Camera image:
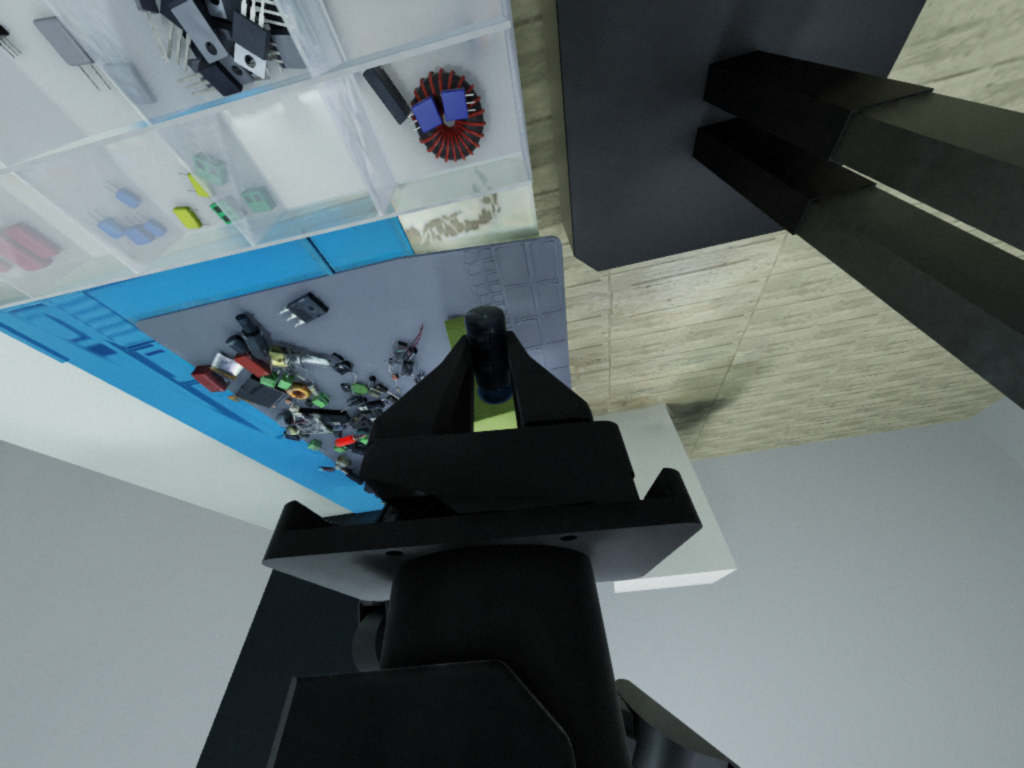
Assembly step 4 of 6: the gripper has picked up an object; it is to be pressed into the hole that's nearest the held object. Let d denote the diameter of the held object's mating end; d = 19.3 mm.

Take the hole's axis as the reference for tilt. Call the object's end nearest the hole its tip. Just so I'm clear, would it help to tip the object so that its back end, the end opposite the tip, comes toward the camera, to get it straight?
Yes
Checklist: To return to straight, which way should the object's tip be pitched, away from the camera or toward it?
The tip should be pitched 11° away from the camera.
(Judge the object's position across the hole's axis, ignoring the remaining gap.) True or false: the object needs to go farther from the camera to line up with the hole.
True
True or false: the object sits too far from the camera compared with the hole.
False
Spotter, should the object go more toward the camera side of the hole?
No
